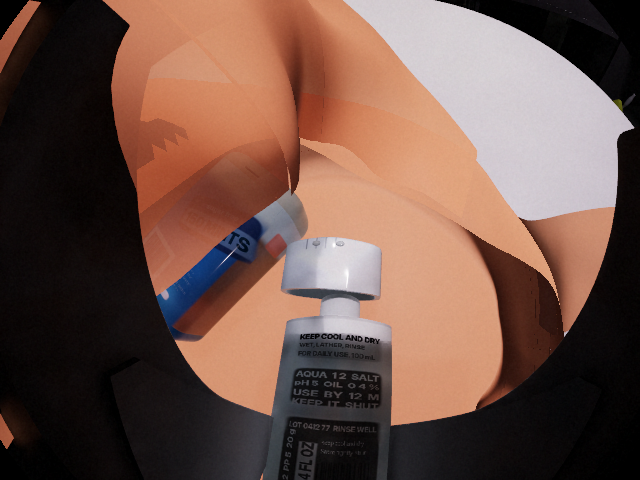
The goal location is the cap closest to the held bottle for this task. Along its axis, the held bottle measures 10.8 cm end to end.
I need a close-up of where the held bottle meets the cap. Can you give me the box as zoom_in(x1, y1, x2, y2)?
zoom_in(220, 270, 430, 480)
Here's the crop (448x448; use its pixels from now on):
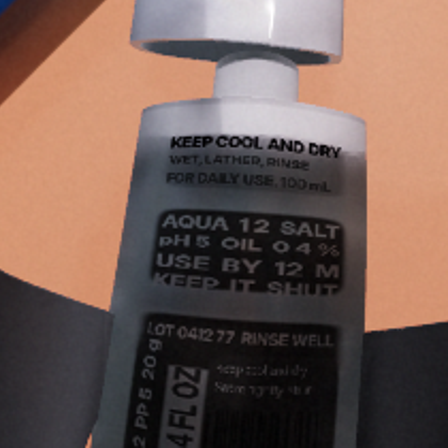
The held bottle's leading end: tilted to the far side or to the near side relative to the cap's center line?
Far side
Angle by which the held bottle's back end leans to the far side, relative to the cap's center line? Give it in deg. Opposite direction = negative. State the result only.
-17
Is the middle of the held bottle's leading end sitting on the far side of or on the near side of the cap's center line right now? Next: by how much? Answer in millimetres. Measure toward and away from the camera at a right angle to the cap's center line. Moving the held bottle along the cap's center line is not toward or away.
Hard to tell from this view: somewhere between 3.0 mm to the near side and 8.0 mm to the far side. A closer look or another angle would help.
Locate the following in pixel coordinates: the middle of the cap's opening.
[234, 53]
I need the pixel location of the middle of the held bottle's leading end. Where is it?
[257, 69]
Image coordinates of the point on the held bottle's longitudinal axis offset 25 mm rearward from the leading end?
[248, 183]
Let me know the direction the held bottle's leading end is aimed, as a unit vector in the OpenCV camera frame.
[0.10, -0.77, 0.63]
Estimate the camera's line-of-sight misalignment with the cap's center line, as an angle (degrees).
80
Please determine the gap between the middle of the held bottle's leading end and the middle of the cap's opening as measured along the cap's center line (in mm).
2.9
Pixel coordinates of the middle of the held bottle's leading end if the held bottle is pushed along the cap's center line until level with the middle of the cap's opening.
[258, 56]
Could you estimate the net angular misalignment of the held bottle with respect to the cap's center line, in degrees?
17
